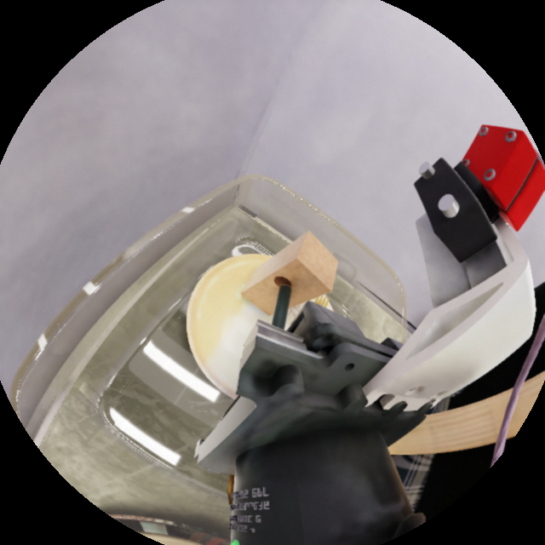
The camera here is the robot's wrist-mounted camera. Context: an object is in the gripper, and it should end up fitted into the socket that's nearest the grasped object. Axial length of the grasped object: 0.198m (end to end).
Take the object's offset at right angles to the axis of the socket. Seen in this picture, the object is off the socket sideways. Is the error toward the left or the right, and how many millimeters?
Toward the right, 4.5 mm

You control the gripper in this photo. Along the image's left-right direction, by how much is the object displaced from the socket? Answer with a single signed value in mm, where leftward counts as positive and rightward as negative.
-4.5 mm

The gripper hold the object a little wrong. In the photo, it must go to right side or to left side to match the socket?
Left side

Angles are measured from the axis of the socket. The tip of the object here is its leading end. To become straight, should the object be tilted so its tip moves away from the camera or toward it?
It should be tilted so its tip moves toward the camera.

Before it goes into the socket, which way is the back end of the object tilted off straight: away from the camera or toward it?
The back end is tilted 4° toward the camera.

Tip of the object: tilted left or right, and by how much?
Left by 9°

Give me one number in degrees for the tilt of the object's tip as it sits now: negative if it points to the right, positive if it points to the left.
+9°
